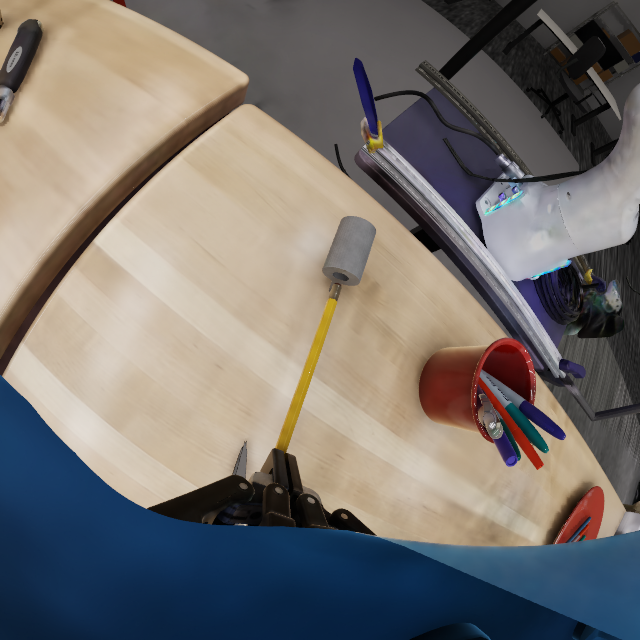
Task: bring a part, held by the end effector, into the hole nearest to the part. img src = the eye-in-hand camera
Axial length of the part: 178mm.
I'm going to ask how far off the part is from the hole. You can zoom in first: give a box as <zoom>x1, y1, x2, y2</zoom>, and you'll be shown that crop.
<zoom>290, 220, 390, 320</zoom>
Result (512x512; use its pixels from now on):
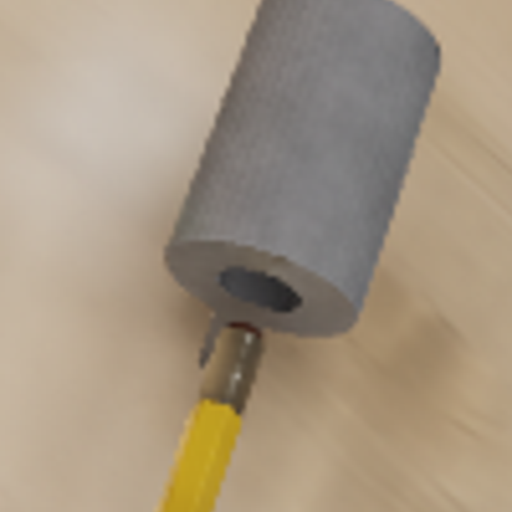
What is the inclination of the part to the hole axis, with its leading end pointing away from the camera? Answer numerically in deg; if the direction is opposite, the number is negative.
12.8
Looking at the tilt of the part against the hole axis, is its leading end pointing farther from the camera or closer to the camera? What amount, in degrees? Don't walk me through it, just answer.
farther, 12.8°
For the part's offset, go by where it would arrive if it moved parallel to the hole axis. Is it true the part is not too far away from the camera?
No
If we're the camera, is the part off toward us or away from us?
away from us
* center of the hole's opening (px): [260, 290]
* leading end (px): [245, 332]
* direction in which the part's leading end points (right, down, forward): [0.30, -0.85, 0.44]
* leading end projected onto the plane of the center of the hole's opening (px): [253, 308]
